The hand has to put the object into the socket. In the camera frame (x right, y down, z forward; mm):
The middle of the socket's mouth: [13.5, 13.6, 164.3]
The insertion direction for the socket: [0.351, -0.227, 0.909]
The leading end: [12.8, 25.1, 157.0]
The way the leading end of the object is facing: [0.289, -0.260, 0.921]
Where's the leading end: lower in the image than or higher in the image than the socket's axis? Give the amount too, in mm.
Lower, 9.4 mm
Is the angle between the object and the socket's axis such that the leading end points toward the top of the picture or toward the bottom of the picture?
Up
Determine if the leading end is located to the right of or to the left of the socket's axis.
Right
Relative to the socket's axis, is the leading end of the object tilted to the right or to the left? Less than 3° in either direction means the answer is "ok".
Left
